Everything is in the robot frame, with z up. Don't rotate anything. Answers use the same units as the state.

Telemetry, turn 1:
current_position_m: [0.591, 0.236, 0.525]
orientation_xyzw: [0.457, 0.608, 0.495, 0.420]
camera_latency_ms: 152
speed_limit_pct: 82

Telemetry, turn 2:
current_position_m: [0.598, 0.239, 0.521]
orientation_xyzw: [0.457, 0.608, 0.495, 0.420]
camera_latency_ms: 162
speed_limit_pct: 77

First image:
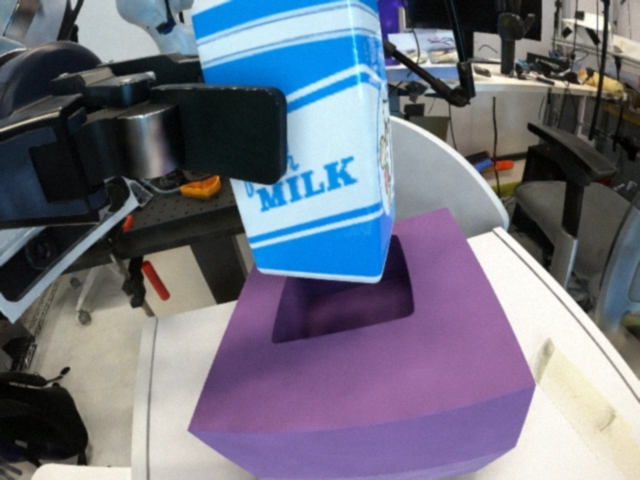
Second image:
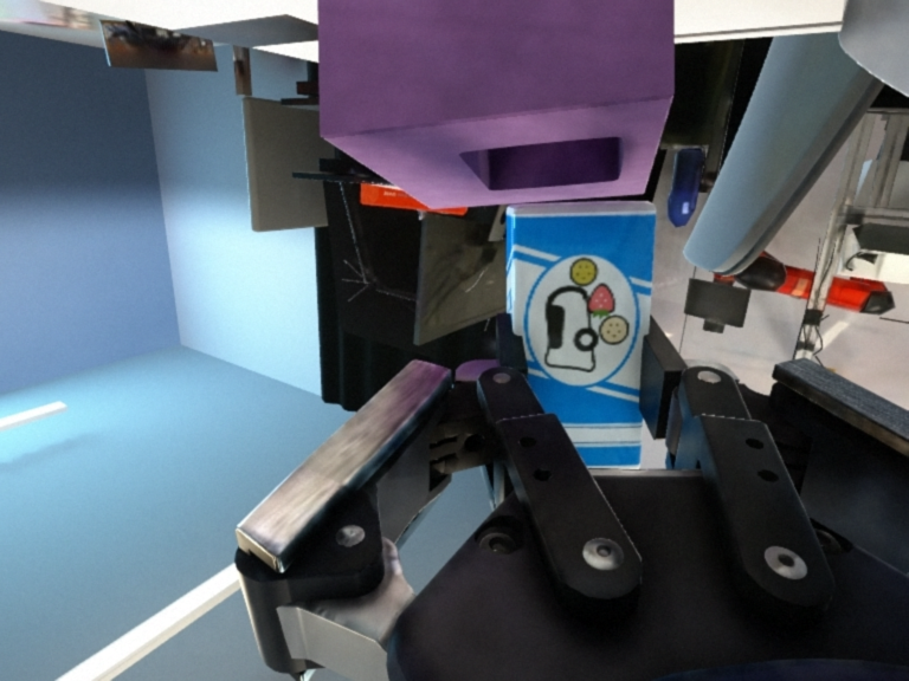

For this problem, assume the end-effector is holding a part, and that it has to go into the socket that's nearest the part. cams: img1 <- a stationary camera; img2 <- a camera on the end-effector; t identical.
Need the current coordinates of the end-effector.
[0.598, 0.239, 0.521]
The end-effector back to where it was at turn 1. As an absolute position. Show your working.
Now at [0.598, 0.239, 0.521]
Move by [-0.007, -0.003, 0.004]
x: 0.598 - 0.007 = 0.591
y: 0.239 - 0.003 = 0.236
z: 0.521 + 0.004 = 0.525
=> [0.591, 0.236, 0.525]
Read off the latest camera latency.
162 ms
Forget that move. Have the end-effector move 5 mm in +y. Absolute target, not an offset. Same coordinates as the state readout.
[0.598, 0.244, 0.521]
